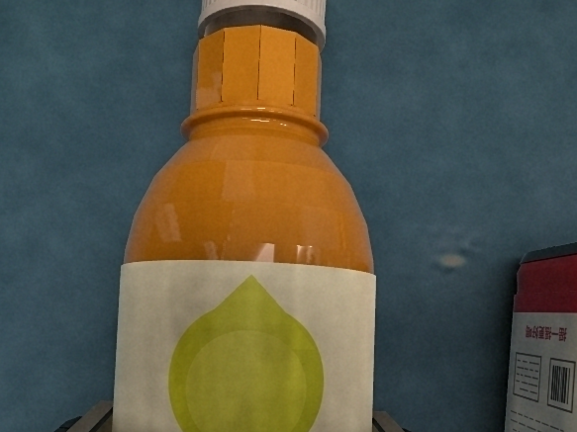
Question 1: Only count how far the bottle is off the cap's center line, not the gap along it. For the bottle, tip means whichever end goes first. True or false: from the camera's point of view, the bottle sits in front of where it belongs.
True
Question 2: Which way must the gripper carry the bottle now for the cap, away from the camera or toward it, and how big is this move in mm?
Away from the camera, 25 mm.
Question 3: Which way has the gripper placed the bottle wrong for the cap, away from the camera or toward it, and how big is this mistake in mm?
Toward the camera, 25 mm.
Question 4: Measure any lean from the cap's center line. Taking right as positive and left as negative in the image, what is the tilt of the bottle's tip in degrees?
-1.9°
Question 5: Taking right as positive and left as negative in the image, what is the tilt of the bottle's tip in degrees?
-1.9°
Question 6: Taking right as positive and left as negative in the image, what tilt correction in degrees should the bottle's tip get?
1.9°
